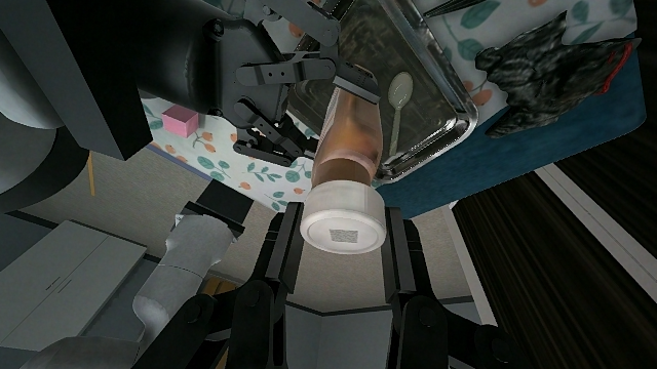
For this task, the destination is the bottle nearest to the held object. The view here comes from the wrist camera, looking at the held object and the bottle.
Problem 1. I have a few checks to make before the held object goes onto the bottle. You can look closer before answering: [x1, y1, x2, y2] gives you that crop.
[240, 130, 400, 290]
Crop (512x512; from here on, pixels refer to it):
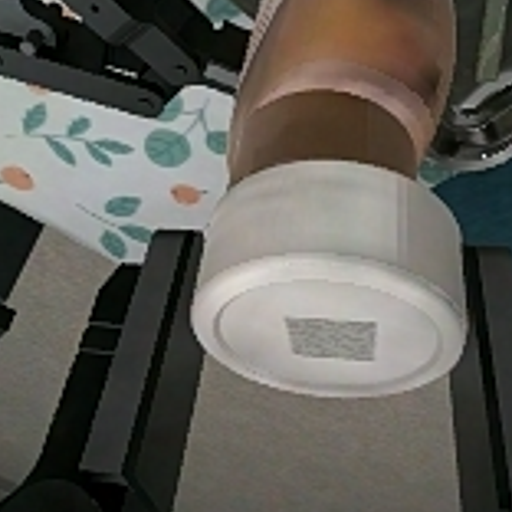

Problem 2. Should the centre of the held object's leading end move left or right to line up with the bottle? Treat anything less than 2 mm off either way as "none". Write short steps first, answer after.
Leading end at (332, 244), bottle at (319, 228)
Gap along the axis ≈ 9.3 mm
Pushed straight on, it lands at (335, 202)
Its miss has a component of 14.2 px right
Scale that way ≈ 5.53 px/mm
Offset = 14.2 / 5.53 = 2.6 mm
Final answer: left

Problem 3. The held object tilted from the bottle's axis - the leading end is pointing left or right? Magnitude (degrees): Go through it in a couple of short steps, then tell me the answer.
Leading end at (332, 244)
10 mm back along its center line: (329, 296)
If it were straight, that would be at (328, 295)
The difference has a component of 0.6 px right
At about 6.46 px/mm, that's 0.6 / 6.46 = 0.1 mm
Its rear end leans asin(0.1 / 10) = 1° that way, so its leading end points left
Final answer: left, 1°

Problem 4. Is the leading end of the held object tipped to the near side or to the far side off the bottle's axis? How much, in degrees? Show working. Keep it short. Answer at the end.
If it were straight, the held object would be seen about 52° from end-on
It's seen about 54° from end-on
Its rear end leans 54 - 52 = 2° to the far side, so its leading end points to the near side
Final answer: near side, 2°

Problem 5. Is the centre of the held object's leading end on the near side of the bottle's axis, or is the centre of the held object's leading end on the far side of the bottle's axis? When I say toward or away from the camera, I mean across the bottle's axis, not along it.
near side
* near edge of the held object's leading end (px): (341, 158)
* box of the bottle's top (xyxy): [221, 158, 418, 285]
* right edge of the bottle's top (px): (420, 237)
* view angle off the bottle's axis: 51°
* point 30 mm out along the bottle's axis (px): (304, 380)
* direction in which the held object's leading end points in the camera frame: [0.11, -0.74, 0.67]
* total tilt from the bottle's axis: 2°
